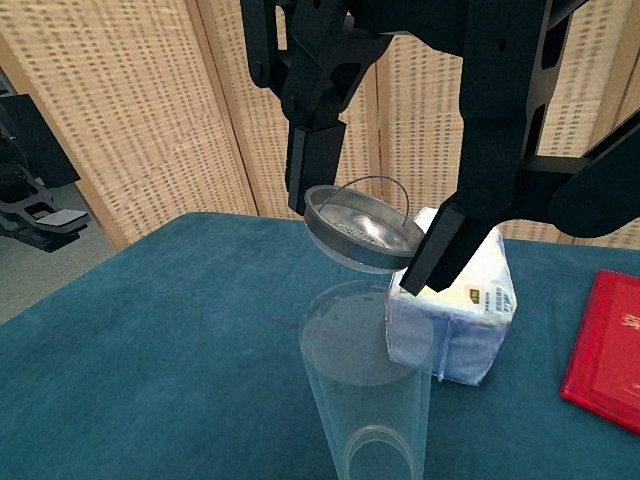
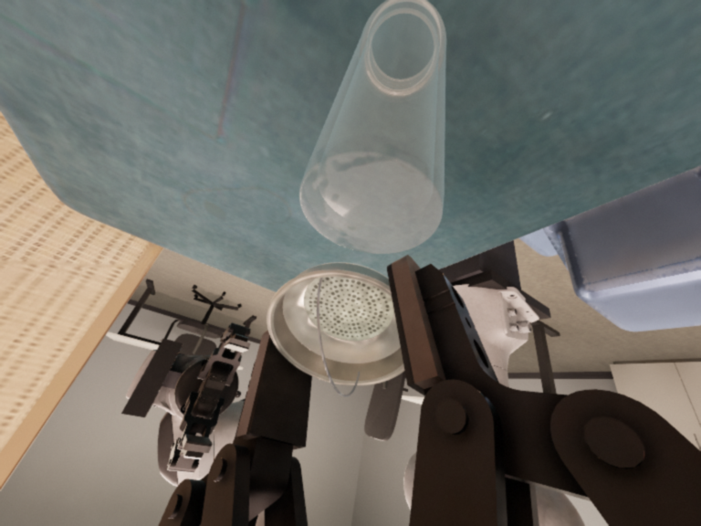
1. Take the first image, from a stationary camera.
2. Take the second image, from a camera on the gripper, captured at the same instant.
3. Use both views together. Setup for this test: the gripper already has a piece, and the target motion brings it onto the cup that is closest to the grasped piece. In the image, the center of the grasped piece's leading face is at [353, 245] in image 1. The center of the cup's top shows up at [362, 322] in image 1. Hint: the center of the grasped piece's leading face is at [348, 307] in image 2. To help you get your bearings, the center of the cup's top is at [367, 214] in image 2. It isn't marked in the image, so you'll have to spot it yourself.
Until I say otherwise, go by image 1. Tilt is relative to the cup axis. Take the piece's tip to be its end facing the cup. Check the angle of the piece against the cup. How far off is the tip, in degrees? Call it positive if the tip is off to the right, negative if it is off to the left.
-28°

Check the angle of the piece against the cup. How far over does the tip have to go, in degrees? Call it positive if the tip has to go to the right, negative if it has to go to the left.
+28°

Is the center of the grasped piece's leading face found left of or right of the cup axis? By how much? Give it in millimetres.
0.5 mm left

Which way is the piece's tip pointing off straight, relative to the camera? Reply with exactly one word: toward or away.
toward

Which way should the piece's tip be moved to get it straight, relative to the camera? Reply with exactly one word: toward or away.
away
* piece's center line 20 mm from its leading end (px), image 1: [373, 203]
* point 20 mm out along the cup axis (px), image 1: [359, 293]
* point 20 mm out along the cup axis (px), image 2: [360, 249]
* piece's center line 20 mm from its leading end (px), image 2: [338, 348]
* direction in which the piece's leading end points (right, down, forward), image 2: [0.14, -0.51, 0.85]
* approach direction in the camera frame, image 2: [0.19, -0.84, 0.50]
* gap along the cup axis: 46.6 mm
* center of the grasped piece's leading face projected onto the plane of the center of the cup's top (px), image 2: [367, 215]
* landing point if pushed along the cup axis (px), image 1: [361, 322]

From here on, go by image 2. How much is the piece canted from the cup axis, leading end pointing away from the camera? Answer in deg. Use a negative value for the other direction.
28

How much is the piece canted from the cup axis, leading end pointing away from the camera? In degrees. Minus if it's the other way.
28
